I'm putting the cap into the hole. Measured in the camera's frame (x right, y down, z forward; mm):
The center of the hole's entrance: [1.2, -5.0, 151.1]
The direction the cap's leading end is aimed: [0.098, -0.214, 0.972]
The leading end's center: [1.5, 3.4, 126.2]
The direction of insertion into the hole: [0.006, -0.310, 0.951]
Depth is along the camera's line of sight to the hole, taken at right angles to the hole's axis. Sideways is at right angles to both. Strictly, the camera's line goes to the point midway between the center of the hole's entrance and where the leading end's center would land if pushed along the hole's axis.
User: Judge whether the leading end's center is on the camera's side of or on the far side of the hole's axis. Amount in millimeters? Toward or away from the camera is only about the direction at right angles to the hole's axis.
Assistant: 0 mm

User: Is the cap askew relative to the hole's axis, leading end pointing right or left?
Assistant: right

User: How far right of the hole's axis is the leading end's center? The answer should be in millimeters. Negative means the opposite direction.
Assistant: 1

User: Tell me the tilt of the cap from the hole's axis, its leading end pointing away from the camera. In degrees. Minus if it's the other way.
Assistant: 6
